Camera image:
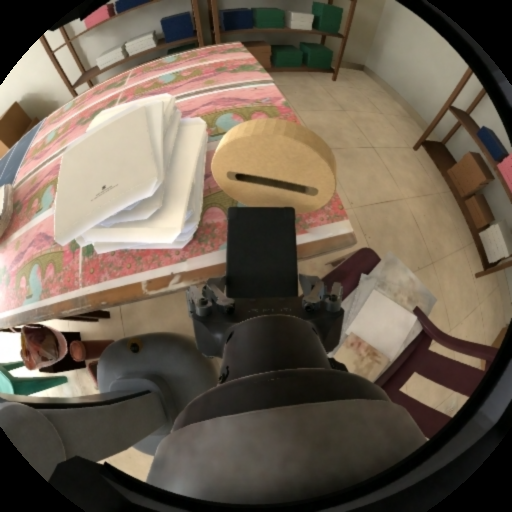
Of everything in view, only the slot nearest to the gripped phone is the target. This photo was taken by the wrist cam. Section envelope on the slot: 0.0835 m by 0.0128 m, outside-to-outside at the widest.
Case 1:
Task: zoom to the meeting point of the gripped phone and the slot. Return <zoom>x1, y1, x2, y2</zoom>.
<zoom>130, 130, 350, 350</zoom>
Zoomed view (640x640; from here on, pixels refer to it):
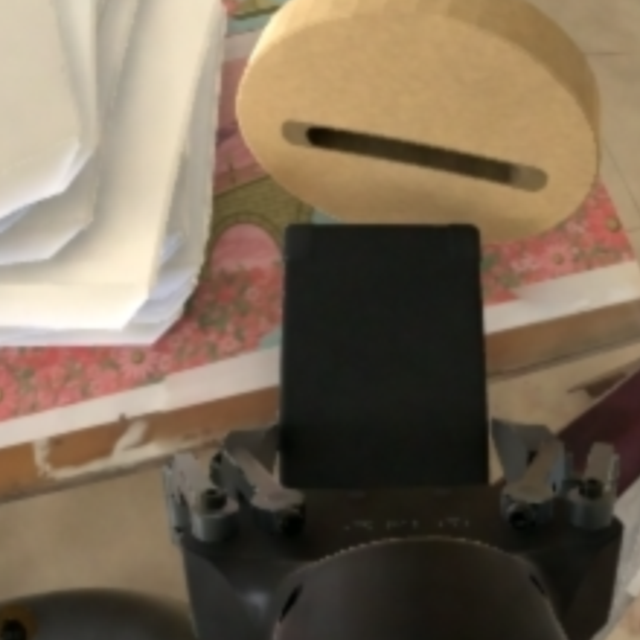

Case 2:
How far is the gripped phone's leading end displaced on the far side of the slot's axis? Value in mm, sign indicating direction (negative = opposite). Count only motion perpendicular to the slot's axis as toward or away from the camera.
31.5

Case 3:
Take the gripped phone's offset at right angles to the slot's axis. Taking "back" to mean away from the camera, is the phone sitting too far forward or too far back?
too far back

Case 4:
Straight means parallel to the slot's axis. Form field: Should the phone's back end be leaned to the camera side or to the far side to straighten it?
The back end should be leaned 3° to the camera side.

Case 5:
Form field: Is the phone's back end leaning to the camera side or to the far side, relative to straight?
The back end leans 3° to the far side.

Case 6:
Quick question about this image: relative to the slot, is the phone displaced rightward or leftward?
It's displaced leftward.

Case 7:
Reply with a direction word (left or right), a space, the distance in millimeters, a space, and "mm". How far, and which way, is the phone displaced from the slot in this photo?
left 5.5 mm

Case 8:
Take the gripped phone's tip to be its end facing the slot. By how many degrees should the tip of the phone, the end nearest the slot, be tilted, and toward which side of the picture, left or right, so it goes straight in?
13° to the right

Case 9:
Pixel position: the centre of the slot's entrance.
(413, 153)

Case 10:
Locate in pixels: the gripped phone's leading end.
(381, 223)

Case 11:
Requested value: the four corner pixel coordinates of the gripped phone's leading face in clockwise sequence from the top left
(285, 220), (477, 221), (474, 229), (287, 228)

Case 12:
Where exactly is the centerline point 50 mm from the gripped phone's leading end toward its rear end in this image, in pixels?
(383, 341)

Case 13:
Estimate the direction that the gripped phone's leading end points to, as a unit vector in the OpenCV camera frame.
[-0.01, -0.98, 0.22]

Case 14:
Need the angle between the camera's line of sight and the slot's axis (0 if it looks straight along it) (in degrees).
53°

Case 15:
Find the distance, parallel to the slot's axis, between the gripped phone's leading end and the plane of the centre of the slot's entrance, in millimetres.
15.3 mm

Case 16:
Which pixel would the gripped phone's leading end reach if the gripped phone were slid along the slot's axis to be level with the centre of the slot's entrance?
(389, 193)
